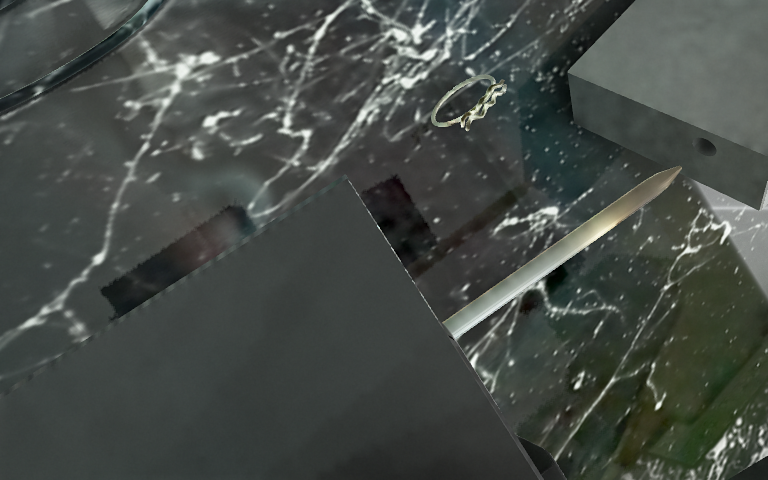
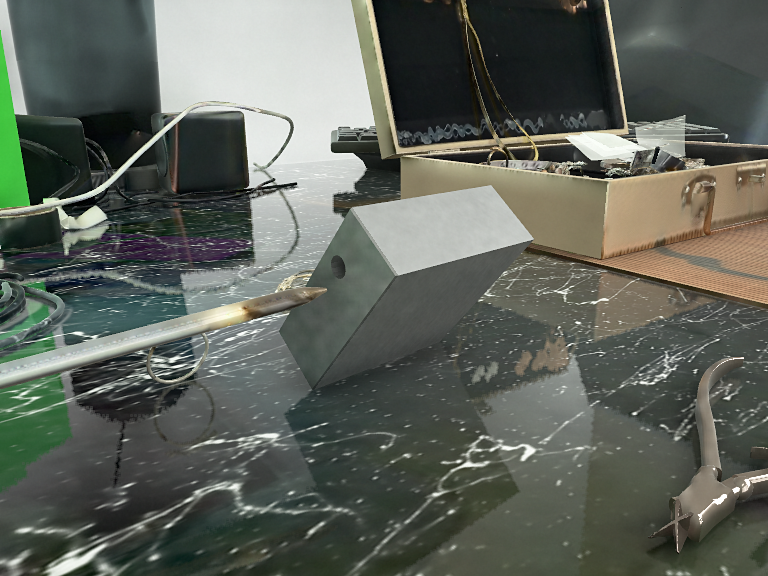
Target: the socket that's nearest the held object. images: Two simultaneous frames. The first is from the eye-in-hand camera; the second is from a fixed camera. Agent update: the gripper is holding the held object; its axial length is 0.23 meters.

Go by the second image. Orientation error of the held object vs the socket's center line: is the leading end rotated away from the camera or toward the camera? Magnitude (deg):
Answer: toward, 12 deg

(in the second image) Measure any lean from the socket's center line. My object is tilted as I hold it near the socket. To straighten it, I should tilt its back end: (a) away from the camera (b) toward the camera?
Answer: b

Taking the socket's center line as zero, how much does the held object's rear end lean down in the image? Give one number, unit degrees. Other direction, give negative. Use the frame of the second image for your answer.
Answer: 0

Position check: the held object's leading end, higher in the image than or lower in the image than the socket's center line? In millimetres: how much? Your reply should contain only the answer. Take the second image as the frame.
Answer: lower, 5.0 mm
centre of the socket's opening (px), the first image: x=704, y=147
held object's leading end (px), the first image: x=680, y=167
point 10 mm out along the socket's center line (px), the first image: x=679, y=174
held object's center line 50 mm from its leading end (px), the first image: x=524, y=278
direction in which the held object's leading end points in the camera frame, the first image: [0.82, -0.55, 0.14]
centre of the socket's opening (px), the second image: x=338, y=267
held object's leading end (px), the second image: x=326, y=289
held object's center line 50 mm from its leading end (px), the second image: x=126, y=340
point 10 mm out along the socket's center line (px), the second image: x=307, y=274
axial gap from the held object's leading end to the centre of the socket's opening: 5.3 mm
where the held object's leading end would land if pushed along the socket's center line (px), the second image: x=342, y=285
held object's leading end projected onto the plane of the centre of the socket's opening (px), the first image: x=693, y=153

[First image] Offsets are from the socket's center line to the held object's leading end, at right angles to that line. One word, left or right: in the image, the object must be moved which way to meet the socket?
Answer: right

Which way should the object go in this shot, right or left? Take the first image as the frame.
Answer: It should go right.

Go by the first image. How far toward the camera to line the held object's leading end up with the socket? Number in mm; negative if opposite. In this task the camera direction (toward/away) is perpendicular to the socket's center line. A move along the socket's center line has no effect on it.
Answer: 4.9

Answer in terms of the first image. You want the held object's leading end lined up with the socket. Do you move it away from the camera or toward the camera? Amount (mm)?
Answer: toward, 4.9 mm
